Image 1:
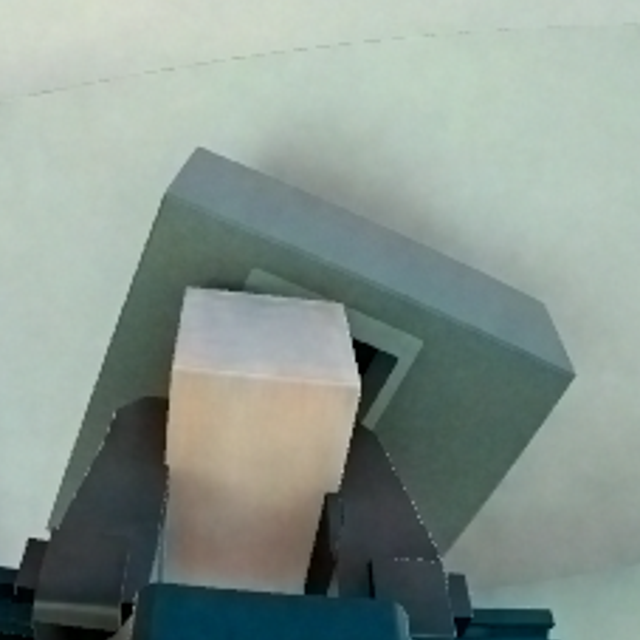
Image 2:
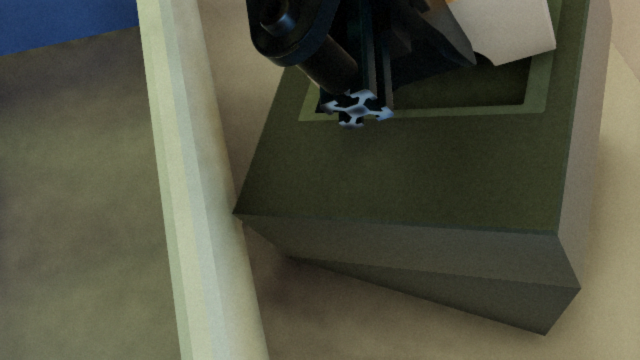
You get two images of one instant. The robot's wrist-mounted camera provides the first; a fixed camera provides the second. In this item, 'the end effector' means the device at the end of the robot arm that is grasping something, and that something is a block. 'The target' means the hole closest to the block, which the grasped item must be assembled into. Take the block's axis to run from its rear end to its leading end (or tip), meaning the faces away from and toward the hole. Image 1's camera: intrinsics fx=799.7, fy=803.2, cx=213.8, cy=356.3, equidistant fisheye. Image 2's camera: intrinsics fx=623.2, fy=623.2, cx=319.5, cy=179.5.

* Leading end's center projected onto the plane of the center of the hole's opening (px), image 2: [439, 46]
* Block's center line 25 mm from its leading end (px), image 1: [245, 510]
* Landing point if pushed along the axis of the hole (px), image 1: [249, 420]
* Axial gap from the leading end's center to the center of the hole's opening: 0.0034 m
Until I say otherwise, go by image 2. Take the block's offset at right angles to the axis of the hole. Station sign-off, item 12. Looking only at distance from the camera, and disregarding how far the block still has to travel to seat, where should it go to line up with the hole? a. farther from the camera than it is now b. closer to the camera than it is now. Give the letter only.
b
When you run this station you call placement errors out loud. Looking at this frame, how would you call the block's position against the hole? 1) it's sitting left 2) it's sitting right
2
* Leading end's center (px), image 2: [435, 39]
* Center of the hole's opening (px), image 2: [420, 64]
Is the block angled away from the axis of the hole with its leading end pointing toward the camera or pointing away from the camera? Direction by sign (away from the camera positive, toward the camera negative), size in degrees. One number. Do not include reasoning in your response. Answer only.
7
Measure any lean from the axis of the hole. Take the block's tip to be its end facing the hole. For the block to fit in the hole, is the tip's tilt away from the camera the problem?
Yes
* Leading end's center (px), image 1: [247, 429]
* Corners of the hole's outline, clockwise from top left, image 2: [340, 33], [540, 8], [523, 104], [314, 113]
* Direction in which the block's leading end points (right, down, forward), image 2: [0.46, 0.37, 0.81]
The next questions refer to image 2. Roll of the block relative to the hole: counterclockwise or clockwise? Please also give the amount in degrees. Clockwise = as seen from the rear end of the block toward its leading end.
Counterclockwise, 16 degrees
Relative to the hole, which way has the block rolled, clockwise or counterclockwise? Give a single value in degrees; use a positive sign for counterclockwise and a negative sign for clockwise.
16
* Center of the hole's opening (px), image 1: [266, 446]
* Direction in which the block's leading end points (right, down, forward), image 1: [0.04, -0.49, 0.87]
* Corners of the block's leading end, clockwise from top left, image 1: [186, 285], [343, 302], [295, 545], [166, 533]
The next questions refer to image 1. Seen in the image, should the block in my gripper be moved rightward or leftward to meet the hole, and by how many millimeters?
Rightward, 4.5 mm
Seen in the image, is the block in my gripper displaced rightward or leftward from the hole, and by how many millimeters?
Leftward, 4.5 mm
